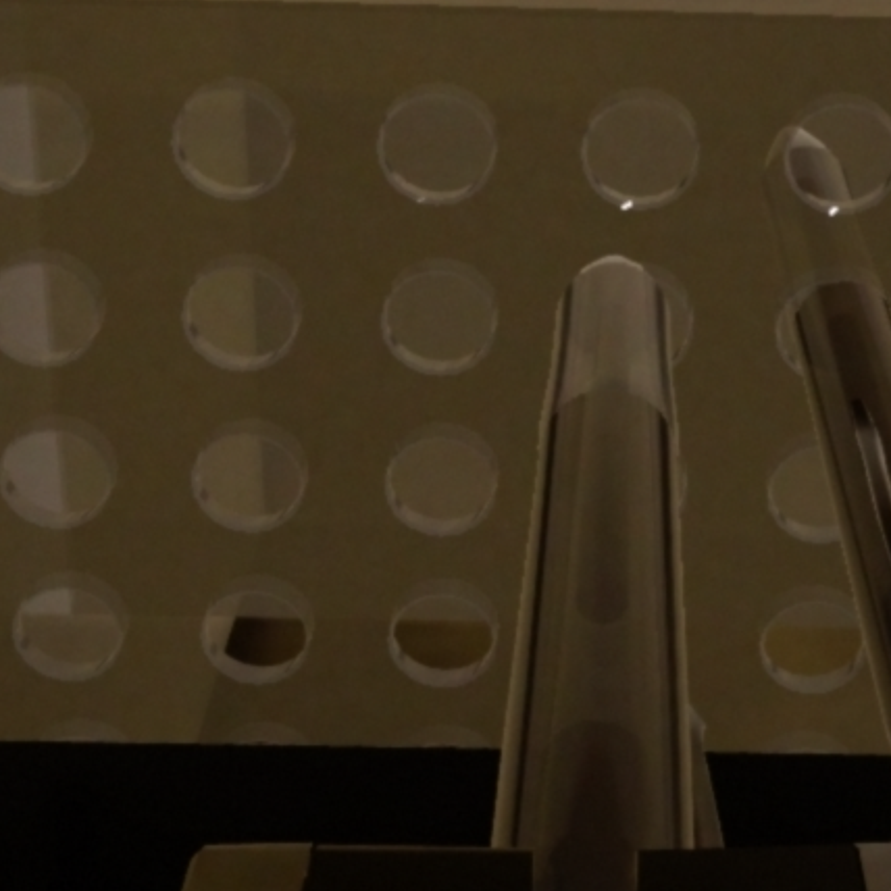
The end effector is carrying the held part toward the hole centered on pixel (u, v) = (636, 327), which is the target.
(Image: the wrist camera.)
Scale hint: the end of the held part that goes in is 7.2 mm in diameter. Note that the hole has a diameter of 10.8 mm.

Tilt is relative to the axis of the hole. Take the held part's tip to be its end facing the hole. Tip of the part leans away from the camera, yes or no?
Yes

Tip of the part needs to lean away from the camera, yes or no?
No

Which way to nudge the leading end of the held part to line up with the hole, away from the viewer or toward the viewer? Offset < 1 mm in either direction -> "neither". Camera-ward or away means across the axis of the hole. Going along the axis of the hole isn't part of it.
Away

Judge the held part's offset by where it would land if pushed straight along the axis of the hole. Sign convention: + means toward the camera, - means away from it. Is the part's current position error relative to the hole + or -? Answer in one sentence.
The error is +.
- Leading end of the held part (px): (615, 271)
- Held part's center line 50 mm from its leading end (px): (608, 433)
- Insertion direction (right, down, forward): [-0.02, -0.40, 0.91]
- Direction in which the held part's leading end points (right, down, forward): [-0.03, -0.25, 0.97]
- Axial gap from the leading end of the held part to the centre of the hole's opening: 6.2 mm
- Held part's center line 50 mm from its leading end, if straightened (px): (602, 527)
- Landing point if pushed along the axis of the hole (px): (616, 246)
